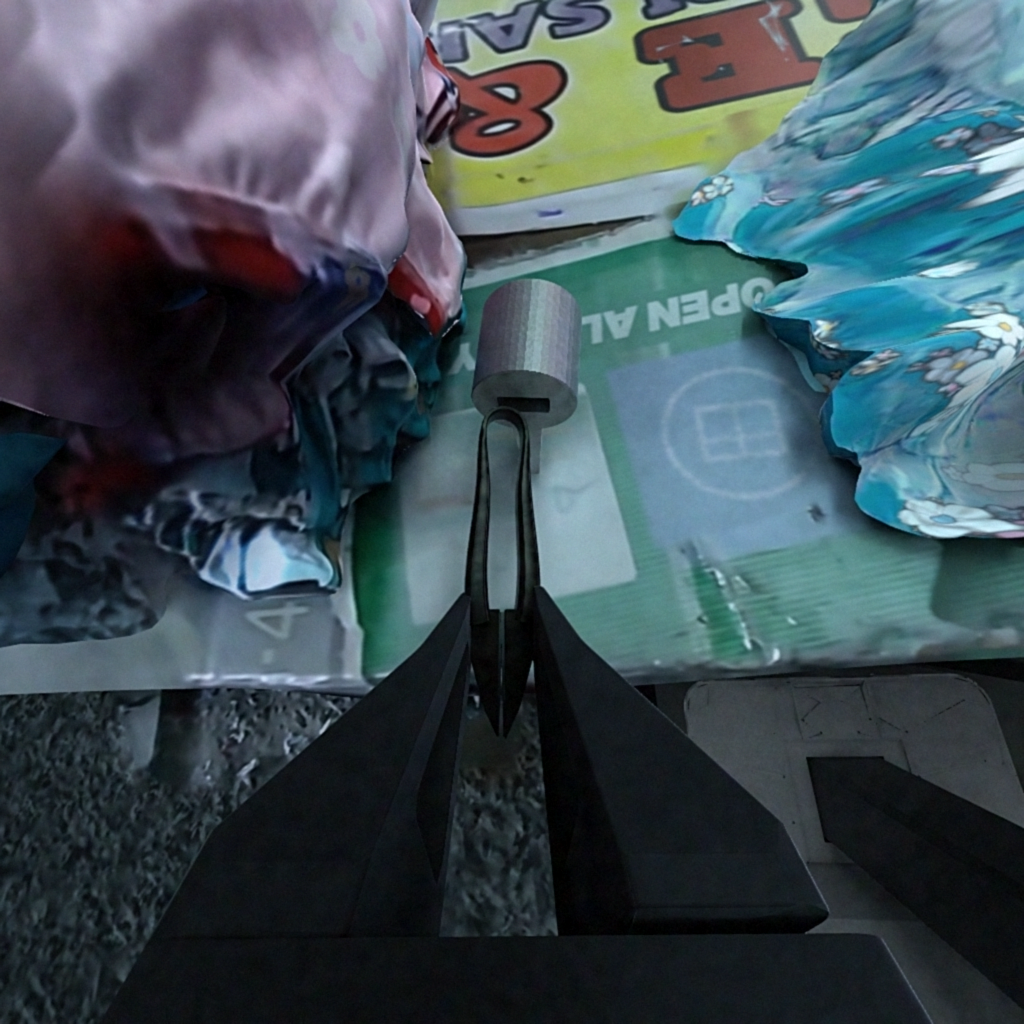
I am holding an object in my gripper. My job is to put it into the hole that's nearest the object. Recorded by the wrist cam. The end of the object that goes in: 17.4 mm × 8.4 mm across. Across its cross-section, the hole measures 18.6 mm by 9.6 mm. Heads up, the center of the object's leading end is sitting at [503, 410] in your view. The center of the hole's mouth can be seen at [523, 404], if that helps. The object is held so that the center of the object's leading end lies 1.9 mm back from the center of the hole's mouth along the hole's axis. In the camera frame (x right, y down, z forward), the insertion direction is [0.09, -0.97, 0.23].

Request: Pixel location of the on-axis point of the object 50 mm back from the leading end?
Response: [503, 548]

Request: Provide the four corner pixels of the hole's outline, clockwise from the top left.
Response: [496, 396], [549, 398], [549, 412], [499, 411]

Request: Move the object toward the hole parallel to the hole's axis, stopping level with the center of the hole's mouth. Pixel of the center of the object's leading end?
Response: [504, 406]

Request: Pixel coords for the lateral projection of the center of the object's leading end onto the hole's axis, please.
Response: [523, 409]

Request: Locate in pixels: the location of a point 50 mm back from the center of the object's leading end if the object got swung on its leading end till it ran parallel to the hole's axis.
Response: [488, 548]

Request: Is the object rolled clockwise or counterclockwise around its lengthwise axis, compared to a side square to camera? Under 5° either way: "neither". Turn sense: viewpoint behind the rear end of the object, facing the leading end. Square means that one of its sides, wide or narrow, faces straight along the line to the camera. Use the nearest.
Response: clockwise

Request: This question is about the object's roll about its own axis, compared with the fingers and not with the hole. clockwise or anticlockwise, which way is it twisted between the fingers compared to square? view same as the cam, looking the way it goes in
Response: clockwise

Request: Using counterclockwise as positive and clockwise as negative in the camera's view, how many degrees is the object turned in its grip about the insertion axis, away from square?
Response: -10°

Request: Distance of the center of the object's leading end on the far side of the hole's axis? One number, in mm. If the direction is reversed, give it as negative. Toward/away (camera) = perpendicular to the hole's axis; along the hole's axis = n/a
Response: 2.2

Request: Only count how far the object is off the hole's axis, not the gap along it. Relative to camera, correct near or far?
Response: Near

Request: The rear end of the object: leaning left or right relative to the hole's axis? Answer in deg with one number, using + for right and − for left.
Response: 5

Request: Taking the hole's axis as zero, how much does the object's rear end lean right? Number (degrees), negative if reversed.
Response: 5

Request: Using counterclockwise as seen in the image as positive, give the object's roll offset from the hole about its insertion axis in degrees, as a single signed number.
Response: -17
